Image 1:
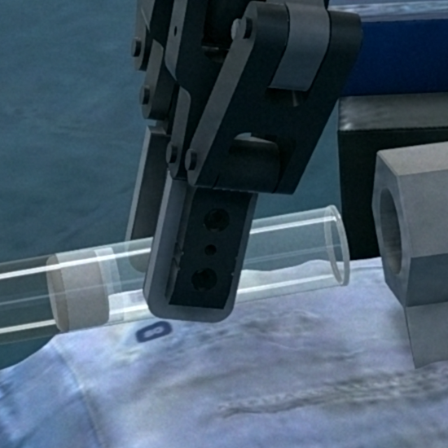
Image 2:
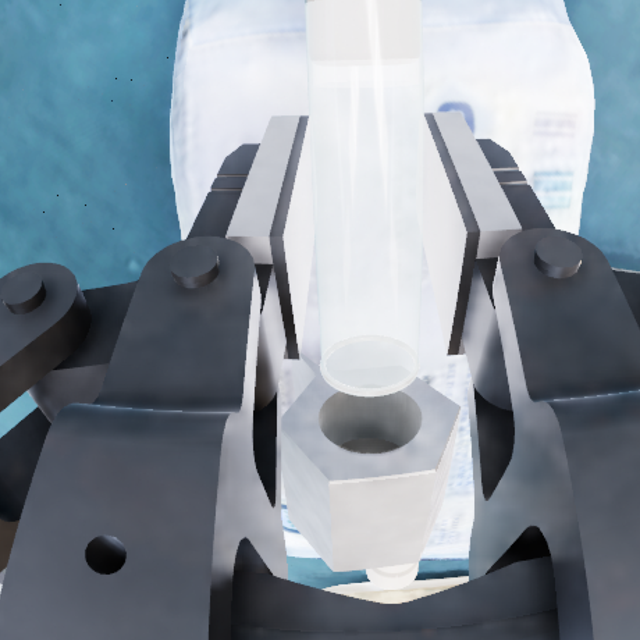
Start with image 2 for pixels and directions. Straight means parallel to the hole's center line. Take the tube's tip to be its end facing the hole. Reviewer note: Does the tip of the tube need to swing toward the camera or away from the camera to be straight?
The tip needs to swing 2° away from the camera.
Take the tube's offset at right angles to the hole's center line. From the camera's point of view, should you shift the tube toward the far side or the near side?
The near side
